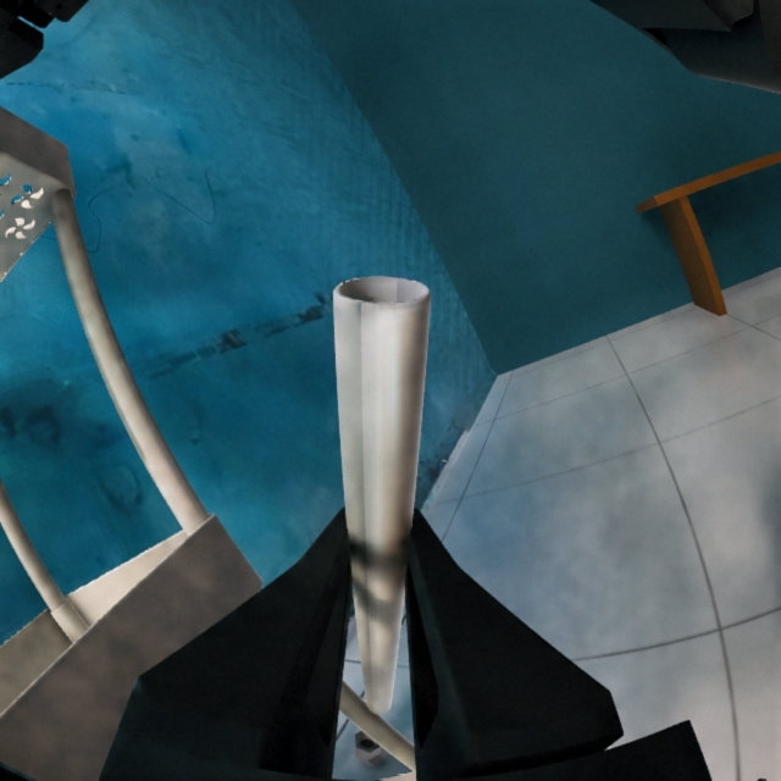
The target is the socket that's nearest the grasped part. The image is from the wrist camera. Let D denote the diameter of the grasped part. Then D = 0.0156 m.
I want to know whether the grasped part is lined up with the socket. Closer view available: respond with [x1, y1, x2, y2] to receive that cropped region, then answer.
[290, 630, 440, 780]
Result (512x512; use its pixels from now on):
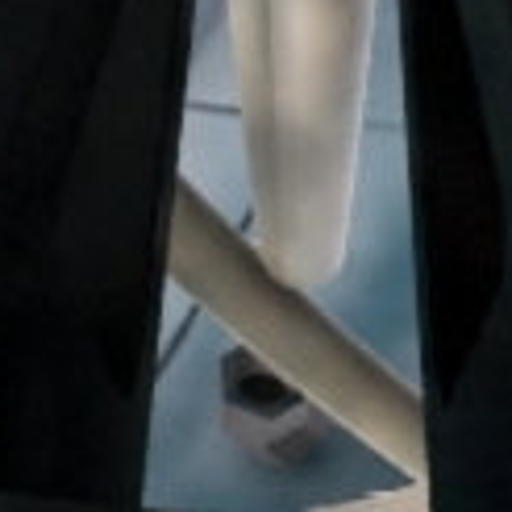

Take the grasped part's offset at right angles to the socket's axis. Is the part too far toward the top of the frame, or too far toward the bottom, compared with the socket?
Too far toward the bottom

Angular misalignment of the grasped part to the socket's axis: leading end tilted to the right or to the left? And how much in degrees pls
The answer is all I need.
right, 4 deg

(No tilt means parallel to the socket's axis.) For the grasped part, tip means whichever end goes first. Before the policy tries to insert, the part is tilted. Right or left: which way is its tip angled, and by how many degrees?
Right, 4 degrees

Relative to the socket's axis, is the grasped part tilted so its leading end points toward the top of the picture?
yes

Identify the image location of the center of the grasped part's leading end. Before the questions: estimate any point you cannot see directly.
(301, 251)

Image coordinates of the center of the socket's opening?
(266, 376)

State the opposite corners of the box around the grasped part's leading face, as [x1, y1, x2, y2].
[258, 213, 344, 289]

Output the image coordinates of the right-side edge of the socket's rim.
(298, 377)

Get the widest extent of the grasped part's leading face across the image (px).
86 px

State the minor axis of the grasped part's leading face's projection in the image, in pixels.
75 px

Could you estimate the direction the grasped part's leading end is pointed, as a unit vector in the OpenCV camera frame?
[-0.02, 0.85, 0.53]

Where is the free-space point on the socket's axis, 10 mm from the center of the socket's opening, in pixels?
(268, 368)

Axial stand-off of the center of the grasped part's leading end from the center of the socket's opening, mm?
Unclear from nearly end-on: roughly 112 to 155 mm. A side view would help.

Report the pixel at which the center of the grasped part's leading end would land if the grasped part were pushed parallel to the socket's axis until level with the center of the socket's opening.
(264, 405)
